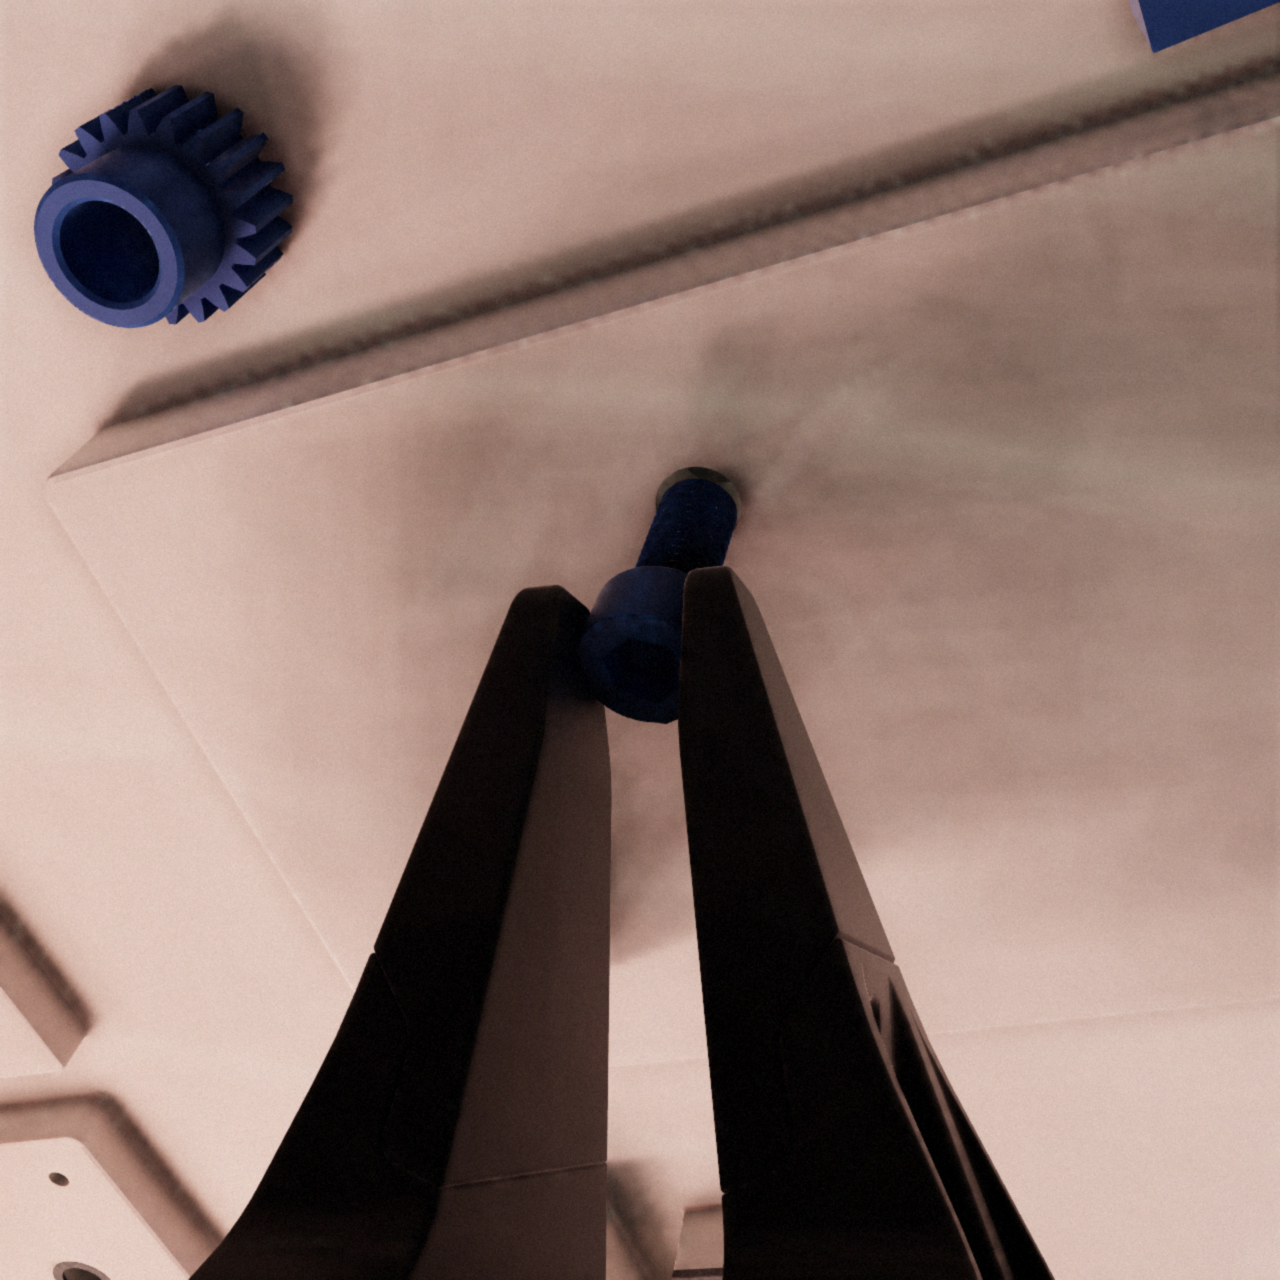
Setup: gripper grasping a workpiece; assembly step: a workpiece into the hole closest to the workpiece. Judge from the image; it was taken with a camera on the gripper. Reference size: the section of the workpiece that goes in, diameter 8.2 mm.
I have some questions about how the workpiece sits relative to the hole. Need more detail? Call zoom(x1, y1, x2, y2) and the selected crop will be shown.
zoom(580, 400, 860, 680)
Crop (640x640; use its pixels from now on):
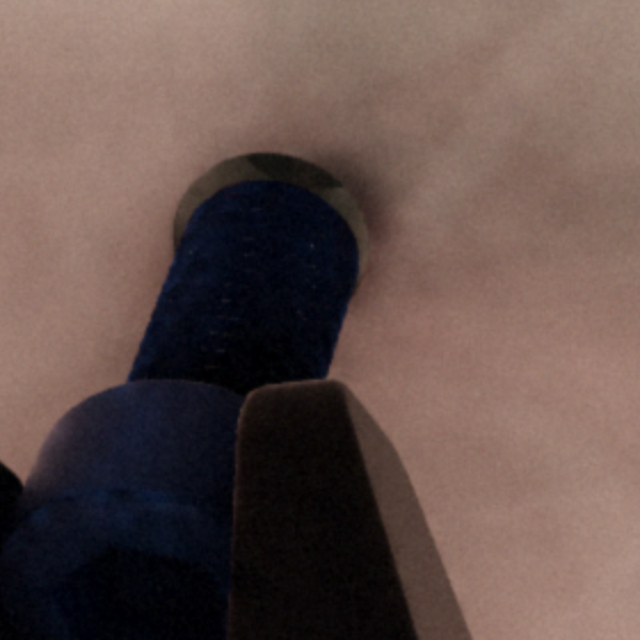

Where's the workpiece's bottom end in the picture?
(272, 250)

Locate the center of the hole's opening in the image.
(270, 242)

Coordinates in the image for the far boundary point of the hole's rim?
(245, 322)

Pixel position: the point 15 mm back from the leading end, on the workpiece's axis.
(205, 434)

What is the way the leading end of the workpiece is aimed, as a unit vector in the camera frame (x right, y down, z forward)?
[0.22, -0.59, 0.77]

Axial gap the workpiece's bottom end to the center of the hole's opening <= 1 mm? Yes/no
yes

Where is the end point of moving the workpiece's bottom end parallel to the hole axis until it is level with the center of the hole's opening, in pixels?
(275, 241)

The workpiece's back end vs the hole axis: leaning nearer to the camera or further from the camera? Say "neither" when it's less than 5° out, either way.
neither

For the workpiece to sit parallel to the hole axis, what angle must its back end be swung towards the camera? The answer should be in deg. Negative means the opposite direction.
3.9

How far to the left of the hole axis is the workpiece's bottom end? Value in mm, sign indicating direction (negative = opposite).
-0.2

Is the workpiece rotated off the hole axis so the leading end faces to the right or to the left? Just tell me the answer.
right

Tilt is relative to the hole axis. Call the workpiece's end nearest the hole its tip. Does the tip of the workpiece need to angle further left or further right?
Further left

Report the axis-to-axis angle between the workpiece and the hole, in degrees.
4.2
